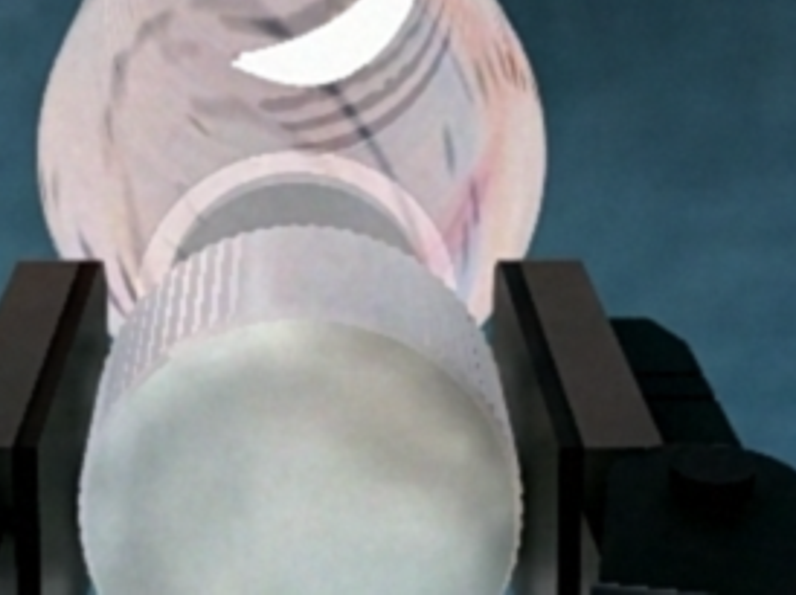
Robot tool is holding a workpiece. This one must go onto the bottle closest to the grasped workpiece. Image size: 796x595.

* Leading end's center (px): (300, 416)
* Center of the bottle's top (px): (296, 308)
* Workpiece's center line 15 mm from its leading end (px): (300, 506)
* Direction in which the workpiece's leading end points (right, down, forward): [0.00, -0.17, 0.99]
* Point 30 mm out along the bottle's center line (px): (300, 442)
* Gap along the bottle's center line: 34.0 mm
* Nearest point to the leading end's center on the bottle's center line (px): (301, 464)
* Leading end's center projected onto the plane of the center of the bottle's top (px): (295, 268)

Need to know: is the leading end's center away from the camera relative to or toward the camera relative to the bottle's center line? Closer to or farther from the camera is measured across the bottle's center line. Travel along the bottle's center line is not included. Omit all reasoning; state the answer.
Toward

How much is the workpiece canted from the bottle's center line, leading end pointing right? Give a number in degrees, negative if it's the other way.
1

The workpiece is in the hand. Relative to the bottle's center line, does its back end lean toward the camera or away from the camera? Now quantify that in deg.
Away, 1°
